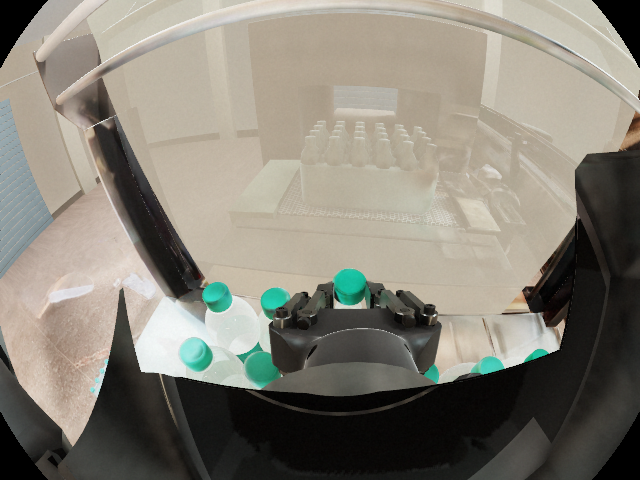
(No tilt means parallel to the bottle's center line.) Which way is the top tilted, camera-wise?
Toward the camera.
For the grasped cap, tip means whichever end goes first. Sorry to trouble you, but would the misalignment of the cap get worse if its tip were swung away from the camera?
Yes
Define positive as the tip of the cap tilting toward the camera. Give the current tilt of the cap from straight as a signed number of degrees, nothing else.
-5
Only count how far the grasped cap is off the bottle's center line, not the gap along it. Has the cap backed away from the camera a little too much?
Yes
